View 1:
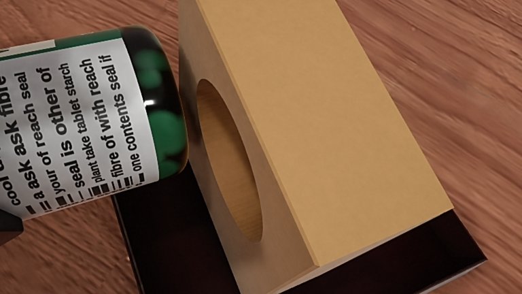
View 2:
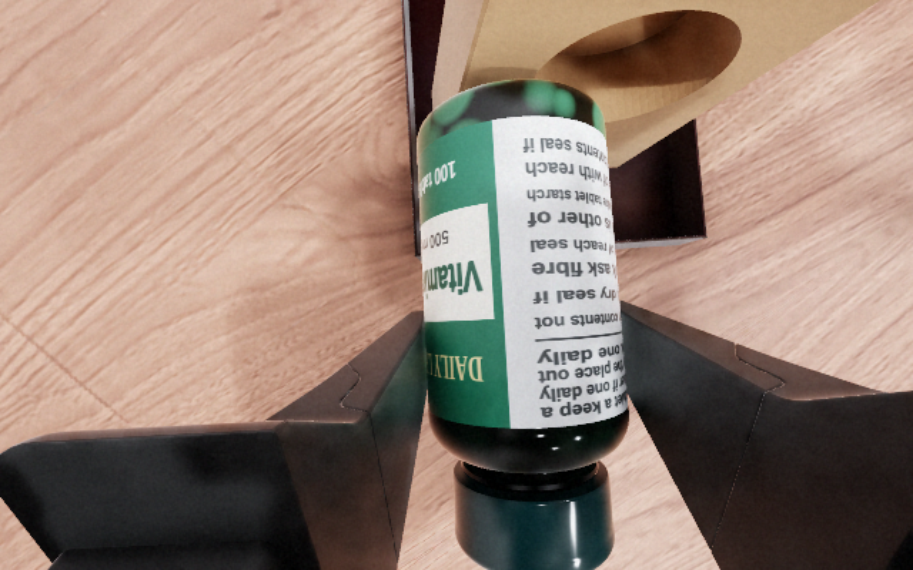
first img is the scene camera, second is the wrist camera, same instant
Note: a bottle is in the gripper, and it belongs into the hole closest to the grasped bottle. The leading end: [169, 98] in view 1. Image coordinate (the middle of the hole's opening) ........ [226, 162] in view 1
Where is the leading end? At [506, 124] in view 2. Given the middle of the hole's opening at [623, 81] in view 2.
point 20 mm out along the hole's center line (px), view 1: [160, 184]
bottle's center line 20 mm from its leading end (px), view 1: [106, 113]
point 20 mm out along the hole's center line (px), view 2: [630, 155]
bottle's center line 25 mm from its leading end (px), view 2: [512, 214]
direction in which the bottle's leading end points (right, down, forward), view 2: [-0.05, -1.00, 0.08]
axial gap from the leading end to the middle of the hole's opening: 7 mm
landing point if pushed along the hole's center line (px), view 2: [504, 97]
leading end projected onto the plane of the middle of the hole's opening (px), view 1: [190, 92]
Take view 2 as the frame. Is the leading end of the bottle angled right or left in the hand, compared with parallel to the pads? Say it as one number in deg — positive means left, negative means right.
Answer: 0
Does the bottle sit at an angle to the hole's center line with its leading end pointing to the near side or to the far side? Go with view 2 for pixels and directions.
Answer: far side
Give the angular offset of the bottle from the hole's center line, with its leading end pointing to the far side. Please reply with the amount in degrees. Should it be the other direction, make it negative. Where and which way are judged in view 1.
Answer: 1
